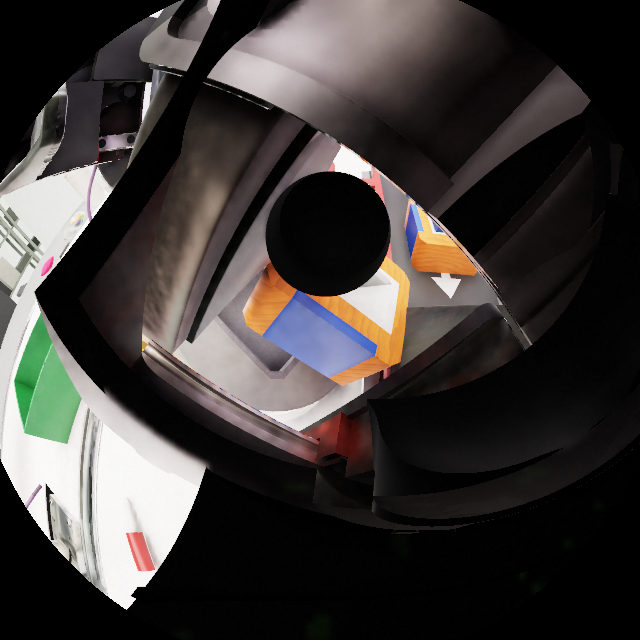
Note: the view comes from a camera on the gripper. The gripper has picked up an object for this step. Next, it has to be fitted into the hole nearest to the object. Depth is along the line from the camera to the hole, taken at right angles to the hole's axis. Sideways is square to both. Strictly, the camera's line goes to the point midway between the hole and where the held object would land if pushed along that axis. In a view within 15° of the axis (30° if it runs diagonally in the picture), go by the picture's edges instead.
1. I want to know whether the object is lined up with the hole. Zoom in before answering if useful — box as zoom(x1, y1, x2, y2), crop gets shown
zoom(190, 210, 500, 520)
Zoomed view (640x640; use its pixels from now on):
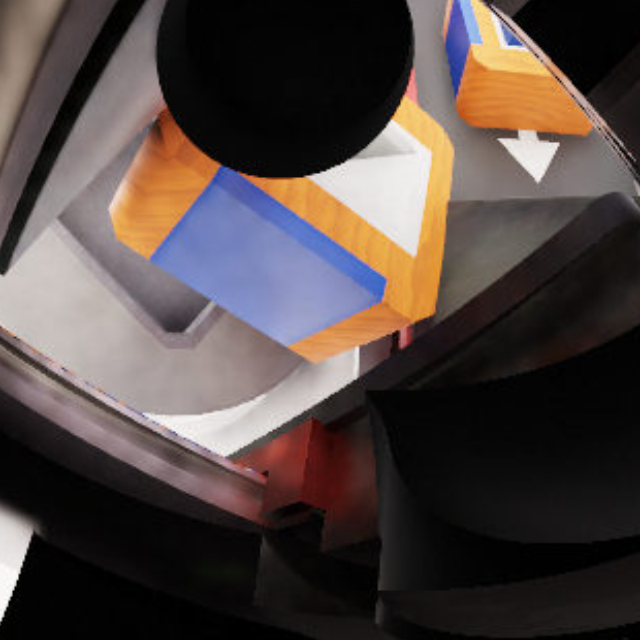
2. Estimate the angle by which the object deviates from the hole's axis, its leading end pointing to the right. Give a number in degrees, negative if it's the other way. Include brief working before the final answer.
Leading end at [266, 206]
10 mm back along its center line: [287, 186]
If it were straight, that would be at [288, 185]
The difference has a component of 0.3 px to the left
At about 4.22 px/mm, that's 0.3 / 4.22 = 0.1 mm
Its tail end leans asin(0.1 / 10) = 1° that way, so its leading end points to the right
Answer: +1
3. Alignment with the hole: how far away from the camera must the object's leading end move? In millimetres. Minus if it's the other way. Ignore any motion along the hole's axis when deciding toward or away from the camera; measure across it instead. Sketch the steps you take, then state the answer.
Leading end at [266, 206], hole at [167, 200]
Gap along the axis ≈ 31.1 mm
Pushed straight in, it lands at [211, 257]
Its miss has a component of 13.6 px nearer to the camera
Scale that way ≈ 2.65 px/mm
Offset = 13.6 / 2.65 = 5.1 mm
Answer: +5.1
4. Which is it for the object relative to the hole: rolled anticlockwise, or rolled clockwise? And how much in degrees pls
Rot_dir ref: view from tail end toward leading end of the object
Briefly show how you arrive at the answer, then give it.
Across its leading end, its midline runs from [163, 135] to [359, 272]
Matched to the hole, that would run from [180, 119] to [351, 292]
So it's rolled about 14° anticlockwise
Answer: 14 degrees anticlockwise
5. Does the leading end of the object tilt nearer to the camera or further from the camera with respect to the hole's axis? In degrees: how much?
3 degrees further
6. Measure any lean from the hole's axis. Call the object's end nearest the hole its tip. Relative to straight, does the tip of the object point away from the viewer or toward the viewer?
away
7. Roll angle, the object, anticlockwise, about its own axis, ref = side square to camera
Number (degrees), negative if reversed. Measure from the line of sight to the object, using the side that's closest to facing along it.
+16
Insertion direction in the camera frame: [-0.53, 0.46, 0.72]
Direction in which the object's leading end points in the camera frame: [-0.50, 0.43, 0.75]
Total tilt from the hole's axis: 3 degrees
